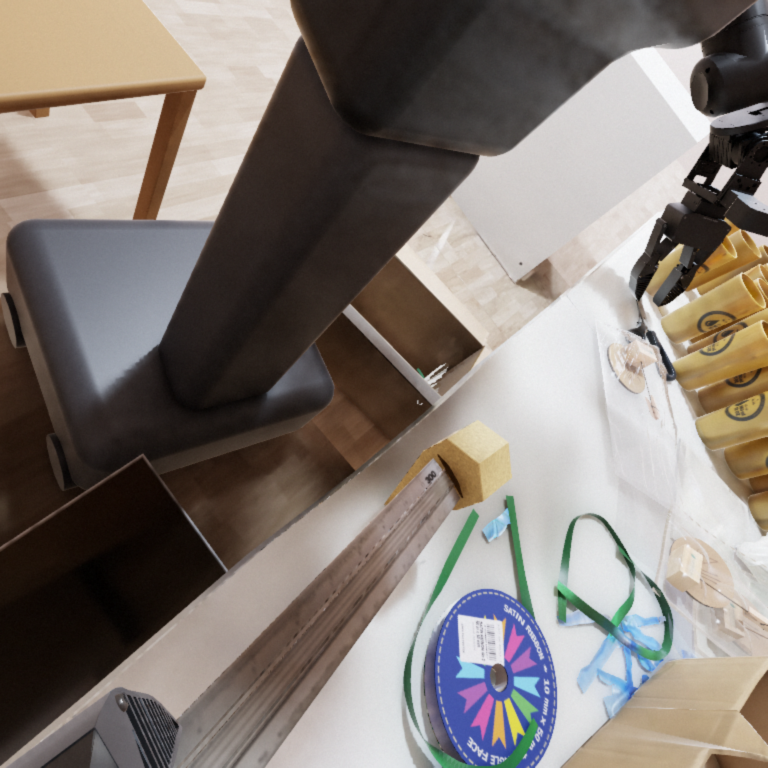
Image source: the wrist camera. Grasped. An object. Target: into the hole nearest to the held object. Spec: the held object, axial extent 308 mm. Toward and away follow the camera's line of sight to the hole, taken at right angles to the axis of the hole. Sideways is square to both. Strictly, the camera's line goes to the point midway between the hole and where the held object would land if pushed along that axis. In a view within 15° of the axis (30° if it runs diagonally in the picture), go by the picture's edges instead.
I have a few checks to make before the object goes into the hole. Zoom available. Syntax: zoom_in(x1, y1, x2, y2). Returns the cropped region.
zoom_in(300, 370, 530, 600)
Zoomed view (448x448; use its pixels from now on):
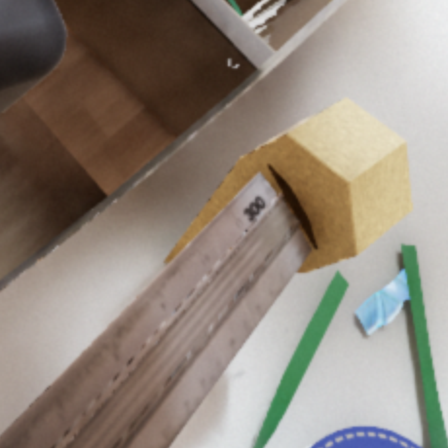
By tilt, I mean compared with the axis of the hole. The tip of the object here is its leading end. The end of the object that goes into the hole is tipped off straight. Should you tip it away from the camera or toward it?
toward
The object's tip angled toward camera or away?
away
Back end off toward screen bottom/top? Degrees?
Toward screen bottom, 8°
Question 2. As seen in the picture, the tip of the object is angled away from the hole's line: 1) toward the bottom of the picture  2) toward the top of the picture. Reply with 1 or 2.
2
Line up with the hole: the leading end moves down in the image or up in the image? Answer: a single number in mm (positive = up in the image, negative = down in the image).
0
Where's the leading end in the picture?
(287, 210)
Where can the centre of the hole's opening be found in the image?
(295, 205)
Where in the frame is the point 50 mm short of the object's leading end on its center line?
(228, 280)
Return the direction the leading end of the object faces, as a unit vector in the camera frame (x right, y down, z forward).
[0.46, -0.25, 0.85]
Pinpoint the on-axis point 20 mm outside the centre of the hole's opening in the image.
(259, 230)
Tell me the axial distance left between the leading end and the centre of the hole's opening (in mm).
5 mm
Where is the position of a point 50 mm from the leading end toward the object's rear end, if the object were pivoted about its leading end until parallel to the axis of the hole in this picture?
(190, 278)
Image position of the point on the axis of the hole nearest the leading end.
(287, 211)
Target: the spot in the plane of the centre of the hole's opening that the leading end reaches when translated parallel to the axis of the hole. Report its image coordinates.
(295, 204)
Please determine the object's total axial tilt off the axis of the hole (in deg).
17°
